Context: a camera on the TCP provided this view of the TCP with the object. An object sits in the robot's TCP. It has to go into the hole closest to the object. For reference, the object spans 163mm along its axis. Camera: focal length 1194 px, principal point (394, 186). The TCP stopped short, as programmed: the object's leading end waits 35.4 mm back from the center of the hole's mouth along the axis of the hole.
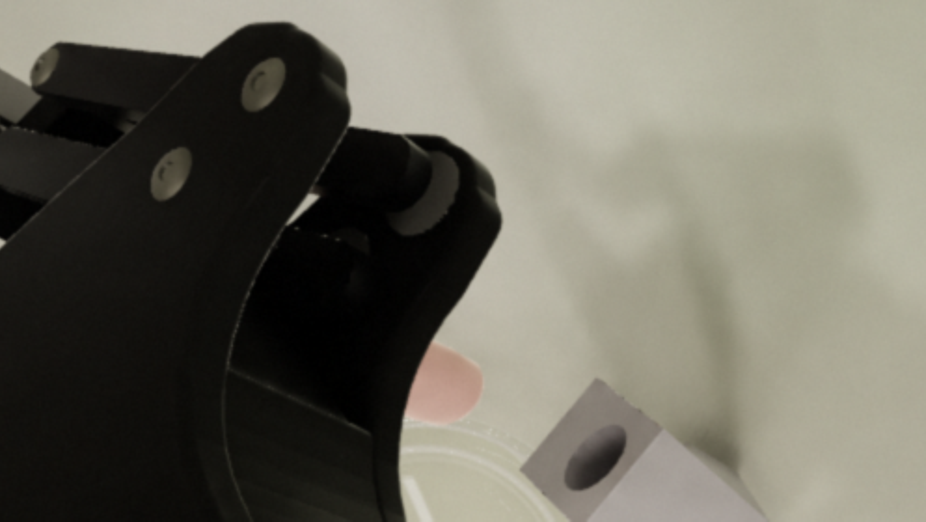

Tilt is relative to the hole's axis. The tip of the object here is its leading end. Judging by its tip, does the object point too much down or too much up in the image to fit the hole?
up
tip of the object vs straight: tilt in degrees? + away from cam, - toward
+20°
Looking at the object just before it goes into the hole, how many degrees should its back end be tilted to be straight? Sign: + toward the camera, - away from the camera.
-20°
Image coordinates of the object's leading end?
(468, 399)
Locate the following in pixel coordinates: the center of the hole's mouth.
(595, 457)
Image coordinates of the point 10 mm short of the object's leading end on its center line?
(439, 386)
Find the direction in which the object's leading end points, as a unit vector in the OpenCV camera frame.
[0.57, 0.36, 0.74]
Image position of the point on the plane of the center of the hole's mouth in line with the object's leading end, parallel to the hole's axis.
(579, 488)
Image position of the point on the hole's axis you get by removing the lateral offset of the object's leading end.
(486, 367)
